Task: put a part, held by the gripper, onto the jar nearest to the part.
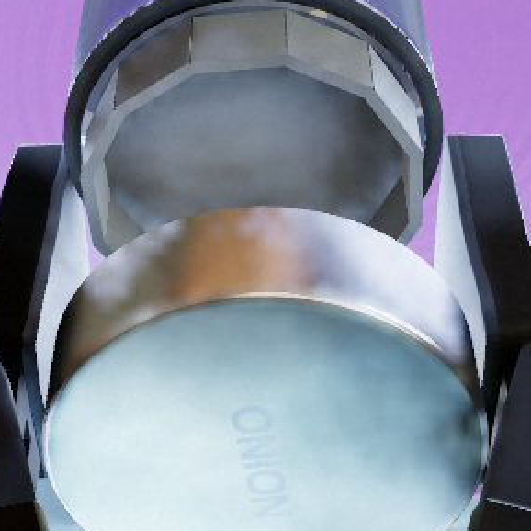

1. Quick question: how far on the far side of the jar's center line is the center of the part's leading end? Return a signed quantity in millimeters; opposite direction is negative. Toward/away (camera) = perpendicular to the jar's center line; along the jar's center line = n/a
9.6
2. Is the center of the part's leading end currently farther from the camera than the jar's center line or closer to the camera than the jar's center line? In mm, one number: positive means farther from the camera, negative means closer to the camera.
9.6
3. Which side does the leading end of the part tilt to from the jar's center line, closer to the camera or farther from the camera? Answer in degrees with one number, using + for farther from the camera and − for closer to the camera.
1
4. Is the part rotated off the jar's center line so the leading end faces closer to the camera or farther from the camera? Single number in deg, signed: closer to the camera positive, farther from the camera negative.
-1
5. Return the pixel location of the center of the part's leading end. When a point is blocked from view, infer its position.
[260, 371]
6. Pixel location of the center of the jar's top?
[251, 200]
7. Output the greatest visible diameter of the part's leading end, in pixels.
419
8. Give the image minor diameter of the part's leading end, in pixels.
303
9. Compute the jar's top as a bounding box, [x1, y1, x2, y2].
[81, 55, 424, 325]
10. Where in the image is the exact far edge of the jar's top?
[253, 325]
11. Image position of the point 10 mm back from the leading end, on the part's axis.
[261, 441]
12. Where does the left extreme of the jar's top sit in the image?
[81, 203]
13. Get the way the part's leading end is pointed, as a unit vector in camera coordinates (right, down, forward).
[0.06, -0.64, 0.77]
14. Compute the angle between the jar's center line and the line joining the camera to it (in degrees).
38
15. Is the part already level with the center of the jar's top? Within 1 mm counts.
No
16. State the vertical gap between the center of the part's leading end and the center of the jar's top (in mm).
16.6
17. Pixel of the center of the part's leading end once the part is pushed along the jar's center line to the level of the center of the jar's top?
[259, 267]
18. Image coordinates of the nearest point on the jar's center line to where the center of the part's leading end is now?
[252, 303]
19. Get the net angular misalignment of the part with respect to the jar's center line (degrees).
1
